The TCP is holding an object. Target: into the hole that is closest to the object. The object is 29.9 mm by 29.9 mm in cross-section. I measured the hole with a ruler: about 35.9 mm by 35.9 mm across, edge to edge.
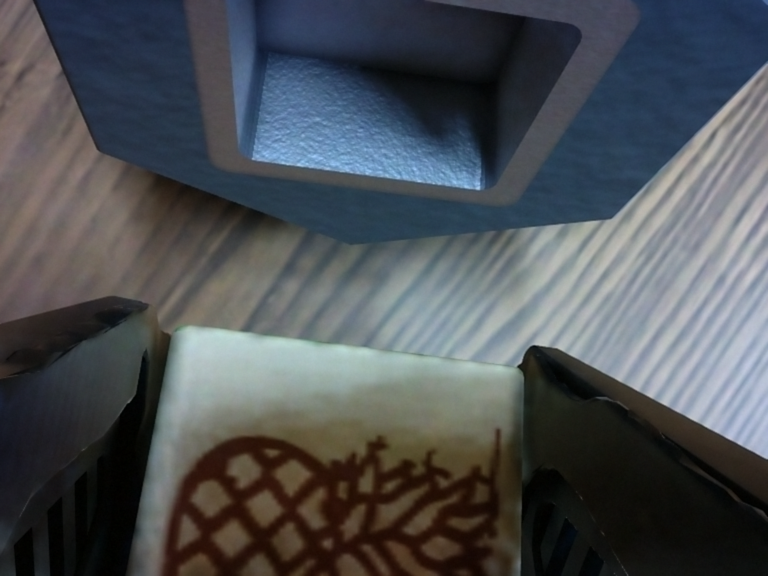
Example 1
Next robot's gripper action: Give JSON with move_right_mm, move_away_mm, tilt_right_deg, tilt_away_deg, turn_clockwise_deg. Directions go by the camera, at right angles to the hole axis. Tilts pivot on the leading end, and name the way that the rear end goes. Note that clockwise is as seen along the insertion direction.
{"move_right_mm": 2.5, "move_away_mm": 1.7, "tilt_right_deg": 1, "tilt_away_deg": 0, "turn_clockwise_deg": -2}
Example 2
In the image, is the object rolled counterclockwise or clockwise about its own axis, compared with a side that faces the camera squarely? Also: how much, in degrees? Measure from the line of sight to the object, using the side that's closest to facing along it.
clockwise, 4.8 degrees
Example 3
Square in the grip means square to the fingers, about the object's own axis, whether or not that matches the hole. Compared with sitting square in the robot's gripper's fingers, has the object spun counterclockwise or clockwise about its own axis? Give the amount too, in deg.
clockwise, 1.1 degrees
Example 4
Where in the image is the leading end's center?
(336, 383)
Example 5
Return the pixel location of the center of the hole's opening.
(385, 103)
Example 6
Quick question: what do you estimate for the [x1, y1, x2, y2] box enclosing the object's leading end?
[170, 319, 530, 425]
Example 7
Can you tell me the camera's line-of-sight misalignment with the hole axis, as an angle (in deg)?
55.9 degrees
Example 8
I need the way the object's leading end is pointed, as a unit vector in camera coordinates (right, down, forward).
[0.08, -0.93, 0.35]
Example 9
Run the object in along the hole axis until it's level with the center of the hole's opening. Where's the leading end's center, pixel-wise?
(364, 92)
